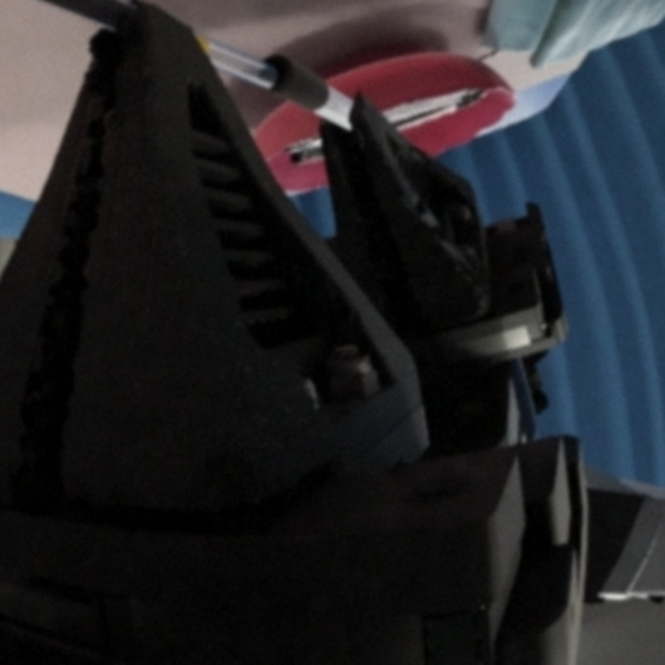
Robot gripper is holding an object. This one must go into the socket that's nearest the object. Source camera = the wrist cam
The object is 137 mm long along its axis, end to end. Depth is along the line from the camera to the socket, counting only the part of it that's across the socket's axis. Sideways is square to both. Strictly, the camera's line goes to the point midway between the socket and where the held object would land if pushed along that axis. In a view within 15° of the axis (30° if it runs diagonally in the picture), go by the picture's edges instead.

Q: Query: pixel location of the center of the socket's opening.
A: (273, 71)
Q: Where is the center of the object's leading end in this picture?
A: (267, 76)
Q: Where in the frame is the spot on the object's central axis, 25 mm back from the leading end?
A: (214, 54)
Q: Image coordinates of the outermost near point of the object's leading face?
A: (276, 82)
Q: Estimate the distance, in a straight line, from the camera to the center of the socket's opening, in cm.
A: 15.3 cm
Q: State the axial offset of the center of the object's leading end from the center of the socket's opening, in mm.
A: 1
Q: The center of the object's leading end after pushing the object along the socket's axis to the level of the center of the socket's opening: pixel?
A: (269, 78)
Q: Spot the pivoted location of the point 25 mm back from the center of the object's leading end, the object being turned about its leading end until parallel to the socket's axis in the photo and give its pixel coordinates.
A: (213, 45)
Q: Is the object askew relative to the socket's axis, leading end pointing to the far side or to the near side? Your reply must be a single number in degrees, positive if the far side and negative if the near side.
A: 3
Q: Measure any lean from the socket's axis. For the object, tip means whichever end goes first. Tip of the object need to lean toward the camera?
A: Yes
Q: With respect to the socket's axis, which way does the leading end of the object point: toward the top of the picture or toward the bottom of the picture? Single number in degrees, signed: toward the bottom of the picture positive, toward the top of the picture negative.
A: -4
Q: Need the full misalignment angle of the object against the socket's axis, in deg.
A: 5
